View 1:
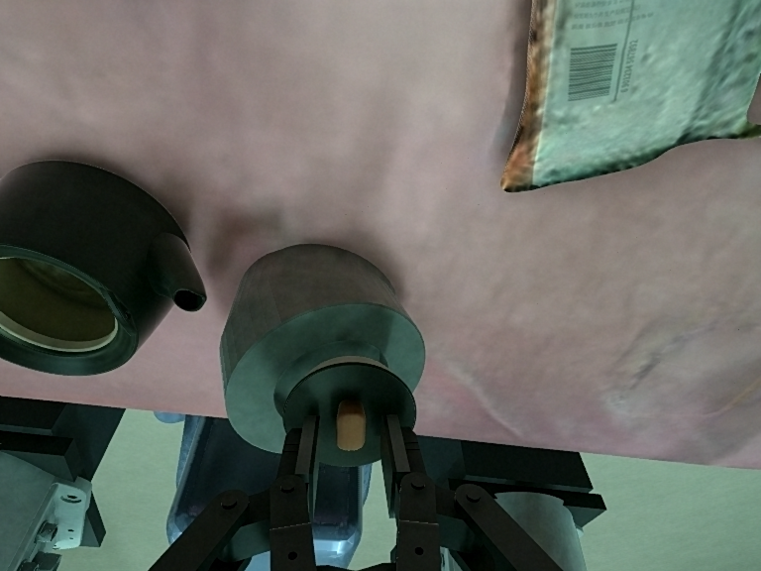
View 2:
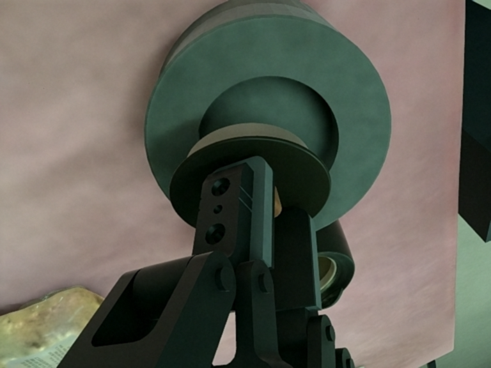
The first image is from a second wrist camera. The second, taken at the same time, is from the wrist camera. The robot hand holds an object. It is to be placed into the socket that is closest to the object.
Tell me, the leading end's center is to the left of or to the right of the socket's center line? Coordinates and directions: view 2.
left
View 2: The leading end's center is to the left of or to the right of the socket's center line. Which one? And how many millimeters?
left, 8.9 mm
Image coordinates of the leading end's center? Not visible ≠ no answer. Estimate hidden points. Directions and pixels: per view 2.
(248, 170)
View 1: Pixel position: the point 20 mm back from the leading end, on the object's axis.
(350, 429)
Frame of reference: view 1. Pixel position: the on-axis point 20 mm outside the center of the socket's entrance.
(345, 416)
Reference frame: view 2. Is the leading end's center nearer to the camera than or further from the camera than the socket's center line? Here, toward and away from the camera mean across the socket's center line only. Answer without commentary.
further
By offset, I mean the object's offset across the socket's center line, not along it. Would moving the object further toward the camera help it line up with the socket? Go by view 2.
Yes
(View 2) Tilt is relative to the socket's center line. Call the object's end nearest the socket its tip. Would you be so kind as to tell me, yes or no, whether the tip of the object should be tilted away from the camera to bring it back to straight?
Yes
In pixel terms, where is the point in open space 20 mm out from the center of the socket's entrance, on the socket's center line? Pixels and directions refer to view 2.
(271, 168)
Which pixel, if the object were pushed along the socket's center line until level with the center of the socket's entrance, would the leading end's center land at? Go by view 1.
(339, 373)
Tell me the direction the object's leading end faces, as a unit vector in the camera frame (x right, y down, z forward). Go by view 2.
[-0.05, -0.77, 0.64]
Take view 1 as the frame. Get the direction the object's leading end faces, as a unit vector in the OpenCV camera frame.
[-0.08, -0.43, 0.90]
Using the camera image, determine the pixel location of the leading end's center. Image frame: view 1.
(350, 398)
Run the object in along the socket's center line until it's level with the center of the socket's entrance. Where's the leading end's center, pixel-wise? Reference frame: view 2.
(247, 150)
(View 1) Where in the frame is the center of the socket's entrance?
(333, 386)
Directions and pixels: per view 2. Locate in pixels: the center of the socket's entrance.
(267, 146)
